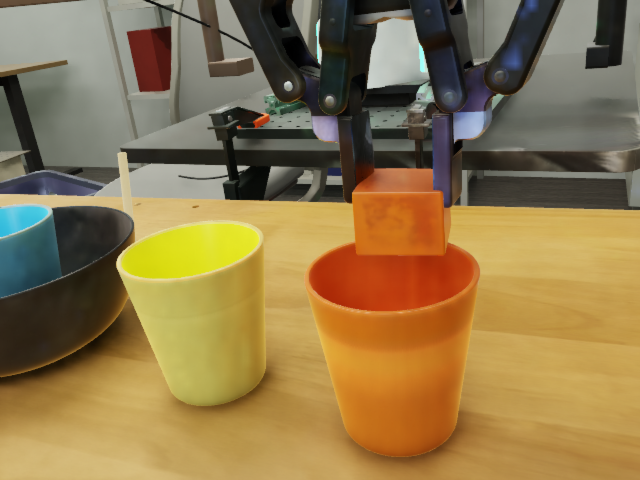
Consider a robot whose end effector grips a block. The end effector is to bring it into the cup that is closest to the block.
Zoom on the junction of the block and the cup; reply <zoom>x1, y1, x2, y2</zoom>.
<zoom>260, 110, 600, 450</zoom>
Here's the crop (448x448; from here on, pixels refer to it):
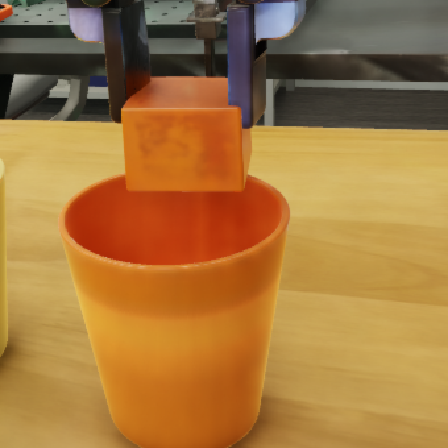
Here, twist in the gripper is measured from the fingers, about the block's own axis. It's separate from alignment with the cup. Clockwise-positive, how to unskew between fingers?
+10°
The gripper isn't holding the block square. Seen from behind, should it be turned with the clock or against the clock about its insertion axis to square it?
It should be turned with the clock.
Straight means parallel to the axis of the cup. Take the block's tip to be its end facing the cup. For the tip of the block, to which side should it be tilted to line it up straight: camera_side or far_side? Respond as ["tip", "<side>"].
["tip", "far_side"]
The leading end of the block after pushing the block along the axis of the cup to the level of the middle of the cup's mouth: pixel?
(193,204)
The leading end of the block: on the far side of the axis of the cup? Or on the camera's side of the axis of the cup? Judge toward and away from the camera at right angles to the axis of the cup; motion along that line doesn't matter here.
Far side
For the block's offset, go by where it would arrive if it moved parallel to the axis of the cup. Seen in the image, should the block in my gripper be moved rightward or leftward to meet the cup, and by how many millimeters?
Leftward, 7.6 mm
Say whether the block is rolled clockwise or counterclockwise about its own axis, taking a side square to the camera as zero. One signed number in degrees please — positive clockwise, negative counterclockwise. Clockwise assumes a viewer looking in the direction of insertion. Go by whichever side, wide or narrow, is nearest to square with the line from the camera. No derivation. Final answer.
8
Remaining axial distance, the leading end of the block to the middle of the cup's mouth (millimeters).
12.4 mm
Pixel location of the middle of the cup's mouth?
(171,210)
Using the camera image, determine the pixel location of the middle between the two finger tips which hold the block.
(187,120)
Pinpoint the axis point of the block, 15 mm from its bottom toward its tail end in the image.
(189,128)
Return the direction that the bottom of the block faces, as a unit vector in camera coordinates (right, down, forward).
[0.10, 0.93, 0.36]
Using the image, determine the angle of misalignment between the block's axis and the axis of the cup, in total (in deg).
2
